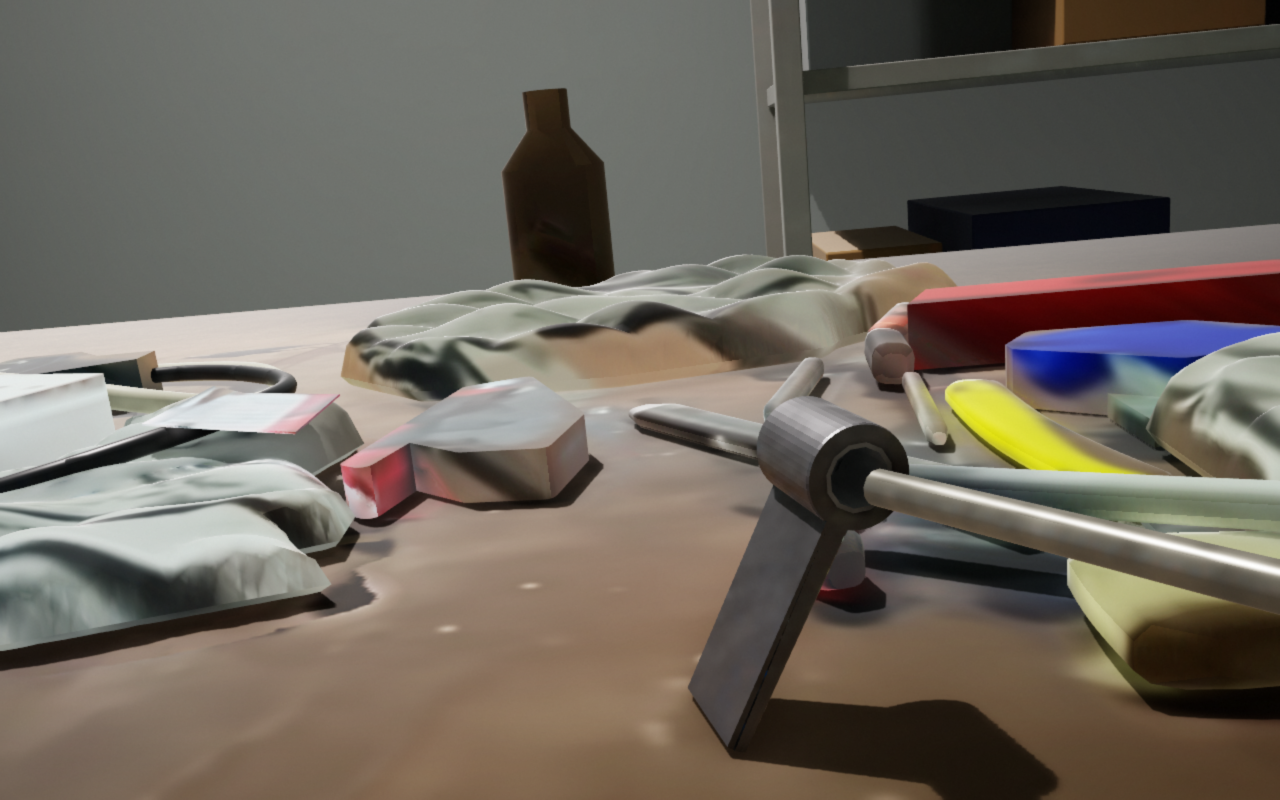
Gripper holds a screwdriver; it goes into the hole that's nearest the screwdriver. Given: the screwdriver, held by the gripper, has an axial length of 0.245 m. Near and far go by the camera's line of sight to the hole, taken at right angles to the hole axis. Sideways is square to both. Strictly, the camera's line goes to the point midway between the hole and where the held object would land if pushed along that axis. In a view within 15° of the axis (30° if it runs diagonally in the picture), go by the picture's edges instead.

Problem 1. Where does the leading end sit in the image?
(877, 487)
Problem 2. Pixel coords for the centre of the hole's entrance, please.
(859, 477)
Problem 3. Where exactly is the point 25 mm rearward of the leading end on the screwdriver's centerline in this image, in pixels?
(1027, 524)
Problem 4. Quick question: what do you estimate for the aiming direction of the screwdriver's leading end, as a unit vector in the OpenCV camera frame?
[-0.52, -0.11, 0.85]
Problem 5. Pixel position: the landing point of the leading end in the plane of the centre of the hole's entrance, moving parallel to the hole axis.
(861, 478)
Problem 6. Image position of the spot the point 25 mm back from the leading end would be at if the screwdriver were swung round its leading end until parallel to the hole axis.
(979, 547)
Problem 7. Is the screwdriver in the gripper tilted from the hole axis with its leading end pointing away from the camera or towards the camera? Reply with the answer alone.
towards
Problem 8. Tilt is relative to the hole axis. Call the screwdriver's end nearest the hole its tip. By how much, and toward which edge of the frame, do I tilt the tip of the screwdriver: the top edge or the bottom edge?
12° toward the top edge
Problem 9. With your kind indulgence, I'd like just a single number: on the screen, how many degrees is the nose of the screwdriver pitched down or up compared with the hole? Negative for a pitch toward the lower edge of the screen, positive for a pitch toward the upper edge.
-12°
